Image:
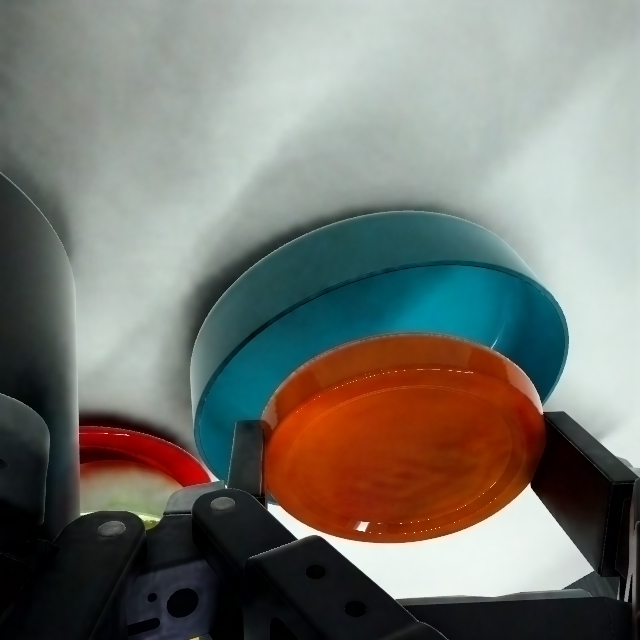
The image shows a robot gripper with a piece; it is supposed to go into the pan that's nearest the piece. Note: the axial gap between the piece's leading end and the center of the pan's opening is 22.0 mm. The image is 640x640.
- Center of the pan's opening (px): (386, 407)
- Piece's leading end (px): (396, 431)
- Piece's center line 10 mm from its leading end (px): (402, 464)
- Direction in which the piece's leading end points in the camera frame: [-0.07, -0.66, 0.75]
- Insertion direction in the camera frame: [-0.22, -0.69, 0.69]
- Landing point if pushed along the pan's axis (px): (372, 367)
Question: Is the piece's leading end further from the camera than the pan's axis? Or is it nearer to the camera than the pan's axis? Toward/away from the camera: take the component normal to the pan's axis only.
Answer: Nearer
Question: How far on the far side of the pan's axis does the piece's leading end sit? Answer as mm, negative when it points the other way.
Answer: -20.3
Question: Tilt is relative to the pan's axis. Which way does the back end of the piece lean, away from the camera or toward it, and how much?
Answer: Toward the camera, 6.1 degrees.
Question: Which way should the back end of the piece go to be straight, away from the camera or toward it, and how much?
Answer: Away from the camera, 6.1 degrees.
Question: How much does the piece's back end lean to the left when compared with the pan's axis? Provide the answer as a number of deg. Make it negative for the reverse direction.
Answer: 7.4
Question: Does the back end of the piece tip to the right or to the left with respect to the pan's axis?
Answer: Left
